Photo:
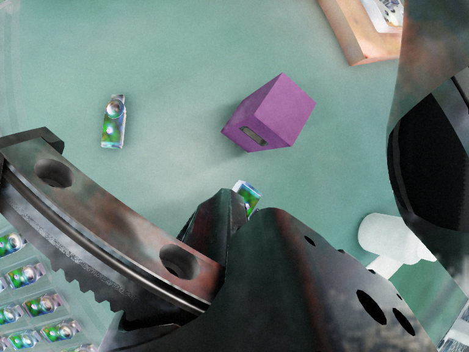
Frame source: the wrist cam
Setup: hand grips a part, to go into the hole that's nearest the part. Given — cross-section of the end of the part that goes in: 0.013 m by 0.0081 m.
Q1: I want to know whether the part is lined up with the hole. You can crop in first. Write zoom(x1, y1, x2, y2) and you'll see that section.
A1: zoom(220, 100, 330, 210)
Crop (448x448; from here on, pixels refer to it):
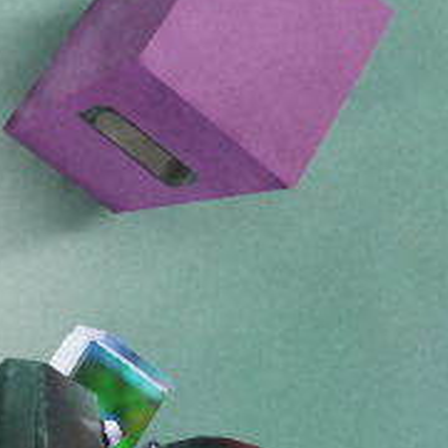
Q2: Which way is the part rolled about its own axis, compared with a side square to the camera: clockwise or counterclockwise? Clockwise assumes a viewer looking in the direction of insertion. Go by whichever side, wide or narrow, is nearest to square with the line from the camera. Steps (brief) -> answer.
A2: Across its leading end, its midline runs from [89, 325] to [163, 381]
Square to the camera, that would run from [83, 326] to [170, 381]
So it's rolled about 27° clockwise
Answer: clockwise
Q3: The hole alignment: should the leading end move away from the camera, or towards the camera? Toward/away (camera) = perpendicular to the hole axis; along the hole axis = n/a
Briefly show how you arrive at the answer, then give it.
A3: Leading end at [127, 353], hole at [139, 147]
Gap along the axis ≈ 24.2 mm
Pushed straight in, it lands at [227, 191]
Its miss has a component of 9.7 px towards the camera
Scale that way ≈ 2.63 px/mm
Offset = 9.7 / 2.63 = 3.7 mm
Answer: away
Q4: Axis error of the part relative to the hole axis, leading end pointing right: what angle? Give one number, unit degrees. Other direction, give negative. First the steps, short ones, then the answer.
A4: Leading end at [127, 353]
10 mm back along its center line: [82, 424]
If it were straight, that would be at [82, 424]
The difference has a component of 1.0 px left
At about 8.42 px/mm, that's 1.0 / 8.42 = 0.1 mm
Its rear end leans asin(0.1 / 10) = 1° that way, so its leading end points right
Answer: 1
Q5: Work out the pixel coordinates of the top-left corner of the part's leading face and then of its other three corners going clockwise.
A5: [75, 322], [103, 329], [179, 386], [148, 376]
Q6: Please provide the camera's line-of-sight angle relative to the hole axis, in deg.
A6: 71 degrees
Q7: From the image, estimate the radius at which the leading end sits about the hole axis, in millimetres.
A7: 12.9 mm
